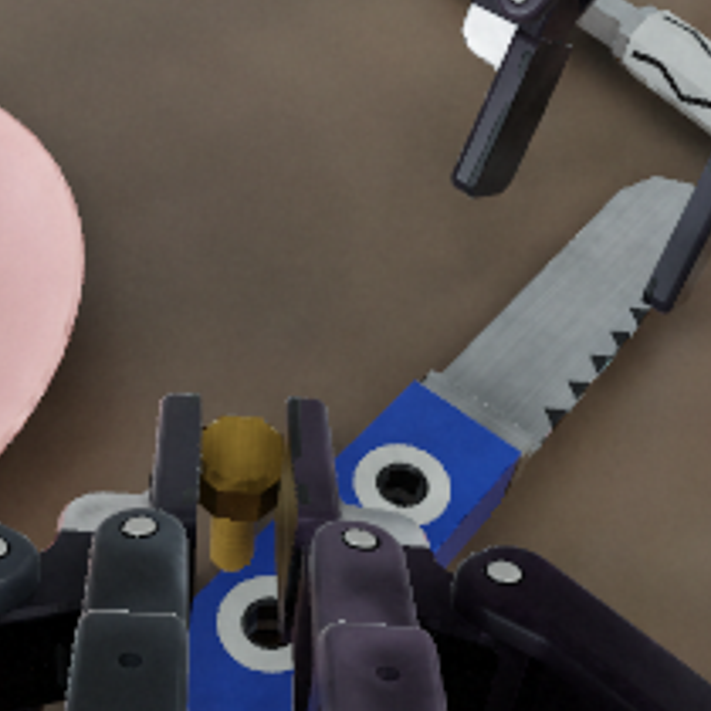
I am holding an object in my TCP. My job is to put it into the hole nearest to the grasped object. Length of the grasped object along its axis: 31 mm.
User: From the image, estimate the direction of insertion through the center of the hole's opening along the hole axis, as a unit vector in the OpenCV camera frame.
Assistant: [-0.02, 0.53, 0.85]
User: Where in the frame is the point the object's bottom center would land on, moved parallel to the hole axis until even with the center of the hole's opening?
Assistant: x=227, y=607
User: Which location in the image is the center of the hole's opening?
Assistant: x=270, y=622
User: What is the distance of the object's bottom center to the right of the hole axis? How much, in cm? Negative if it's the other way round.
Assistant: -0.86
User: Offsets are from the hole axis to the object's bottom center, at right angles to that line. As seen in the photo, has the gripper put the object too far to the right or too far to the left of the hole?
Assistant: It has put it too far to the left.
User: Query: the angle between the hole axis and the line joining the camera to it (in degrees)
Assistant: 27°
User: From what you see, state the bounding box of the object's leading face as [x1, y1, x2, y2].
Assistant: [210, 541, 251, 575]
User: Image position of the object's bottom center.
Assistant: x=231, y=558
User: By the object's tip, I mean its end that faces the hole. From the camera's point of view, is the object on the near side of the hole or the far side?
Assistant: The far side.
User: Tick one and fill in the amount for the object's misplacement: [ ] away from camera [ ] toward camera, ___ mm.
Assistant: Away from camera, 2.4 mm
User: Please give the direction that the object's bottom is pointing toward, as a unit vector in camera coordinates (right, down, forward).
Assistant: [-0.04, 0.61, 0.79]
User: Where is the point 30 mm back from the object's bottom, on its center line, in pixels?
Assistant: x=240, y=450
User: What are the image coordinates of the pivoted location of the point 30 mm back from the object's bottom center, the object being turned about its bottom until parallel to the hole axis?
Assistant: x=237, y=463
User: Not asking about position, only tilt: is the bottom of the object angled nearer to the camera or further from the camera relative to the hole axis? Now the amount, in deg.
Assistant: Nearer, 5°
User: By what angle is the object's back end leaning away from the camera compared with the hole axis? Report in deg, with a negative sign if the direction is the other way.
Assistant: 5
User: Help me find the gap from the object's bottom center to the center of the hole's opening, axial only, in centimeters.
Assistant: 1.94 cm
